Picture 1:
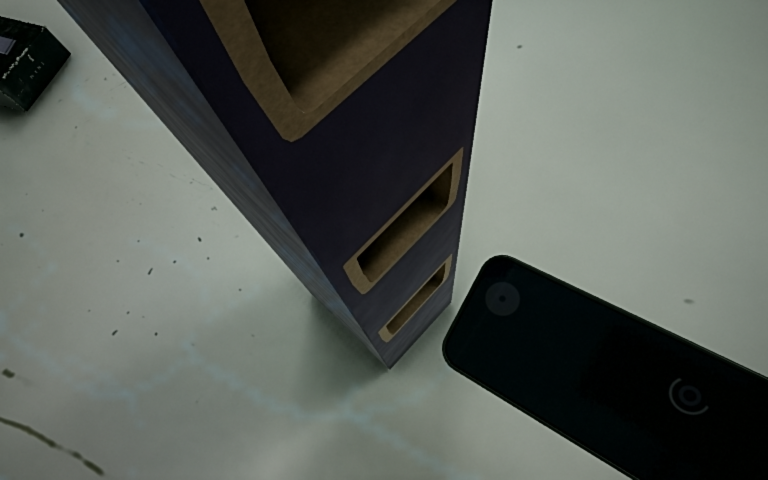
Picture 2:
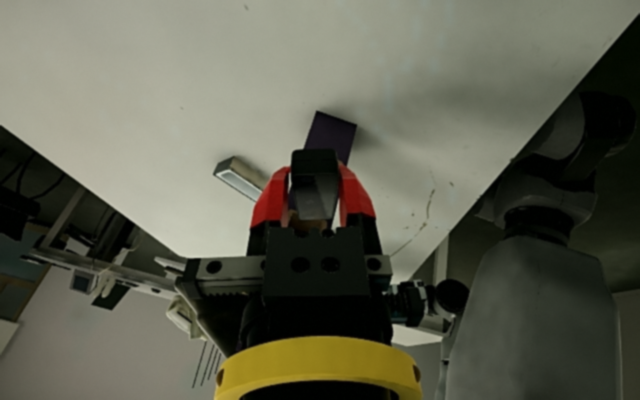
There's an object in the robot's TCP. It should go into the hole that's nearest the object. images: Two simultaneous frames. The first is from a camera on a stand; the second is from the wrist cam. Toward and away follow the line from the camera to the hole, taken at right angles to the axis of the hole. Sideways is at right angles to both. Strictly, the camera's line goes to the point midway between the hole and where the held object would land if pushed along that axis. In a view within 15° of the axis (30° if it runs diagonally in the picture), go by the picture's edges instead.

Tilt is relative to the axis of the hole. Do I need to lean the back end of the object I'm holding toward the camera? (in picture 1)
No.
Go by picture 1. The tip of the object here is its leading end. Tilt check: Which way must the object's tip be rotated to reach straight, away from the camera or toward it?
The tip must be rotated 4° toward the camera.
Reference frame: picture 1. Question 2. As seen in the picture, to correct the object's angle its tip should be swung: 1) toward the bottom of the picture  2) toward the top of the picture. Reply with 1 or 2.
2
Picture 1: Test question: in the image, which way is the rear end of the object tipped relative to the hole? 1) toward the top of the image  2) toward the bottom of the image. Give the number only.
1
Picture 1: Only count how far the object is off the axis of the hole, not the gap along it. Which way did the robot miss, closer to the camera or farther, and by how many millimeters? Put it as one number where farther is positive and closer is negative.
+7.5 mm
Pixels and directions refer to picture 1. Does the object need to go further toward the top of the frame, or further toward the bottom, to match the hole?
Further toward the top
